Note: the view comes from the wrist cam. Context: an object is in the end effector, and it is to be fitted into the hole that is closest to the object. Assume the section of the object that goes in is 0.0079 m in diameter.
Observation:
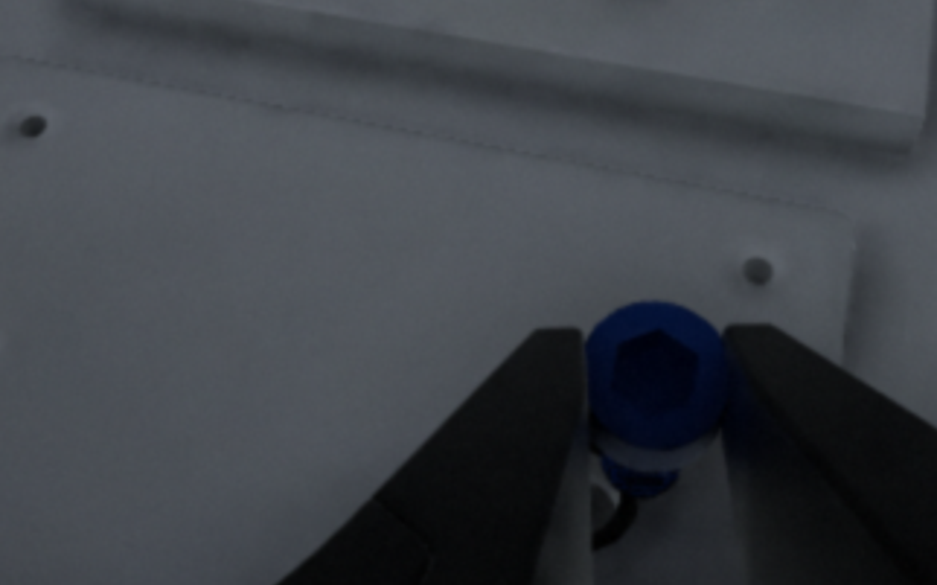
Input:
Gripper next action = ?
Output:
Tilt the object's upper end 8.1 deg to the far side, pivoting on its bottom. Move the object 6.5 mm left and 2.7 mm to the near side. Then slide it straight in.
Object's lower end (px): (640, 458)
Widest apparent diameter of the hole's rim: 93 px
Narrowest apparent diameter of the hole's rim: 90 px
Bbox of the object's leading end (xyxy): [601, 419, 680, 499]
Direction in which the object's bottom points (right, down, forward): [0.05, 0.51, 0.86]
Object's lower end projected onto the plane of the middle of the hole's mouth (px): (639, 468)
